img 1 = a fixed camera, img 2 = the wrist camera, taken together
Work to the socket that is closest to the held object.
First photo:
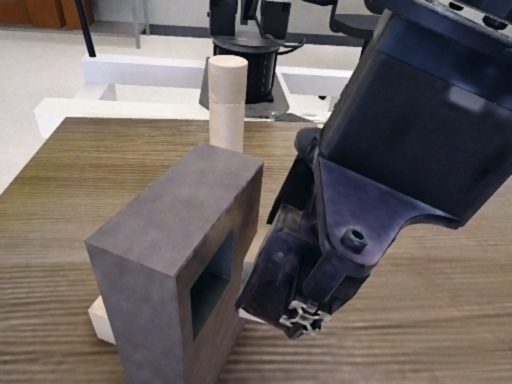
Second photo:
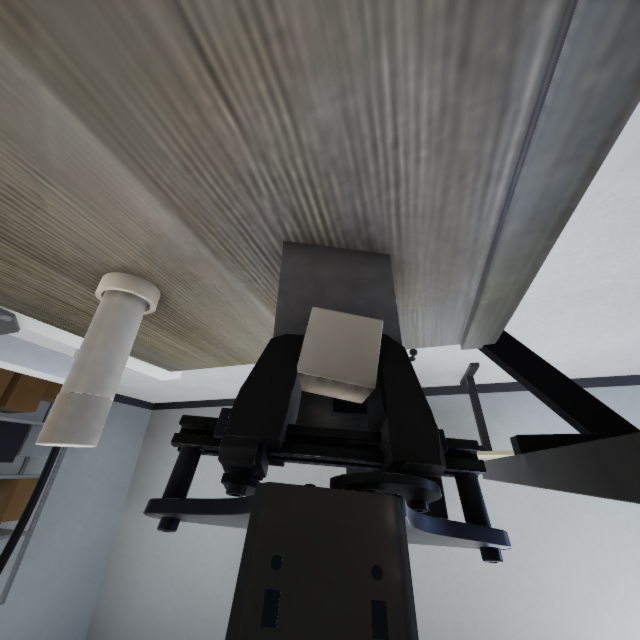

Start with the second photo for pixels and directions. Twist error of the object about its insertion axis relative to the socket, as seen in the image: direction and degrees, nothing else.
clockwise 11°
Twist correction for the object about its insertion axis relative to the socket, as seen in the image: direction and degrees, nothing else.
counterclockwise 11°
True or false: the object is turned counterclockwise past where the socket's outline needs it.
False
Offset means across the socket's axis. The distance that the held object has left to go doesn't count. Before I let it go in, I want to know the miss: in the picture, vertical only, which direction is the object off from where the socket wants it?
Up
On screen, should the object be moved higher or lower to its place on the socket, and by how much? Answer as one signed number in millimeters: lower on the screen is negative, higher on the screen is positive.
-3.5 mm
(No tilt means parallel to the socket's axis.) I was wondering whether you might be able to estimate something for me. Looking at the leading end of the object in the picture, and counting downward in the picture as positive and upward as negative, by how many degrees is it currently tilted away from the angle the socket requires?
-2°
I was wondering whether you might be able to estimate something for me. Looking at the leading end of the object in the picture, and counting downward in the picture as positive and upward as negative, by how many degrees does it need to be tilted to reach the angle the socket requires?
+2°
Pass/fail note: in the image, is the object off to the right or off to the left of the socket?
Off to the left
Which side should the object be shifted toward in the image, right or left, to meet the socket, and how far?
Right, 16.5 mm
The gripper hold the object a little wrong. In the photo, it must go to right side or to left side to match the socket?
Right side
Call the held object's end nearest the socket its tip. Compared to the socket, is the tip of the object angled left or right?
Right.
